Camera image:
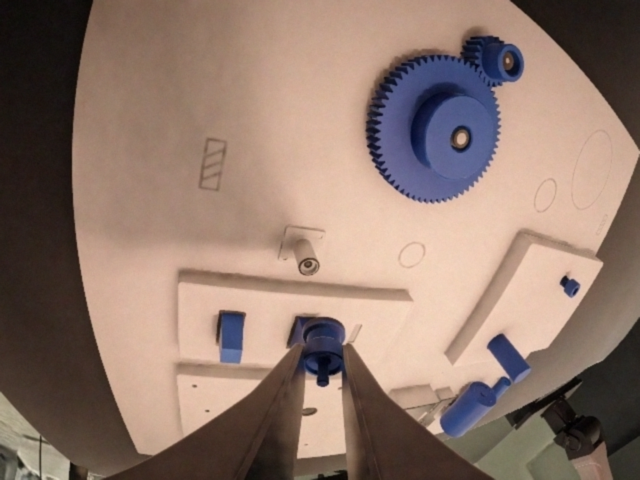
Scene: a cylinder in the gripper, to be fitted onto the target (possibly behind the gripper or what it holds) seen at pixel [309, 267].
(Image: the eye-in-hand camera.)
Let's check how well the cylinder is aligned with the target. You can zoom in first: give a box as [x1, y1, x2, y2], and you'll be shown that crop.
[240, 240, 420, 420]
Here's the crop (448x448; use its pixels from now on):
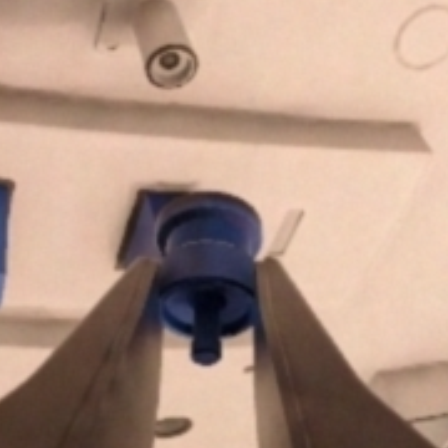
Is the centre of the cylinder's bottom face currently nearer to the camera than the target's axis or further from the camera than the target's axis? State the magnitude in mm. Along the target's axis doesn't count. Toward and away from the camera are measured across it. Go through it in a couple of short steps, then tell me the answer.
Leading end at (209, 226), target at (172, 68)
Gap along the axis ≈ 24.7 mm
Pushed straight on, it lands at (173, 117)
Its miss has a component of 46.6 px further from the camera
Scale that way ≈ 4.92 px/mm
Offset = 46.6 / 4.92 = 9.5 mm
Final answer: 9.5 mm further
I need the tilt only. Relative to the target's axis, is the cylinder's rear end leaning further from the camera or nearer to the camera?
nearer
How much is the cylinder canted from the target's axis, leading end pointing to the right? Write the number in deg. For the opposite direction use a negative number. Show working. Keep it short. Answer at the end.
Leading end at (209, 226)
20 mm back along its center line: (206, 343)
If it were straight, that would be at (248, 341)
The difference has a component of 40.4 px to the left
At about 8.32 px/mm, that's 40.4 / 8.32 = 4.9 mm
Its rear end leans asin(4.9 / 20) = 14° that way, so its leading end points to the right
Final answer: 14
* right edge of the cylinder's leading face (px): (261, 217)
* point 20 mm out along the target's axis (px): (202, 152)
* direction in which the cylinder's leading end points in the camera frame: [0.03, -0.49, 0.87]
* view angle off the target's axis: 37 deg
